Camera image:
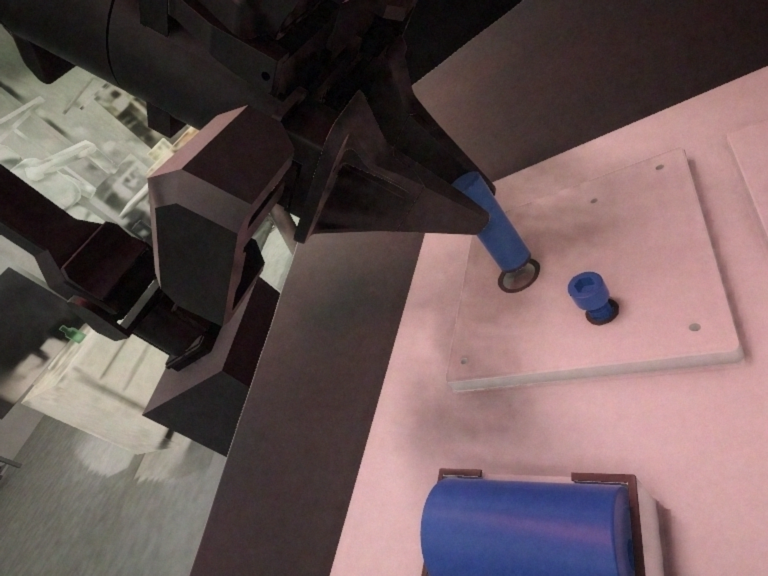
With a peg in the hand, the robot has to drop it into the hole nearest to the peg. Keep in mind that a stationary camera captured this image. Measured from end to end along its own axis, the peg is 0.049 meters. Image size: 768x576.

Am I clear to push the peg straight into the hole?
No. Tilt the peg's tail end 4.2° nearer to the camera, pivoting on its lower end. Shift the peg 3 mm to the left and 1 mm further from the camera. Then slide it straight in.
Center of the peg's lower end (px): [515, 261]
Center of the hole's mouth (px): [518, 275]
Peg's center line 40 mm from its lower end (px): [473, 199]
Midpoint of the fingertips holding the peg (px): [487, 211]
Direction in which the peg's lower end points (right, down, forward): [0.60, 0.65, 0.46]
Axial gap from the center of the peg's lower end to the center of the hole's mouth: 9 mm
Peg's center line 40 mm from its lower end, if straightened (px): [474, 203]
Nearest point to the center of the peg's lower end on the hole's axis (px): [509, 264]
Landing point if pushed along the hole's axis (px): [524, 272]
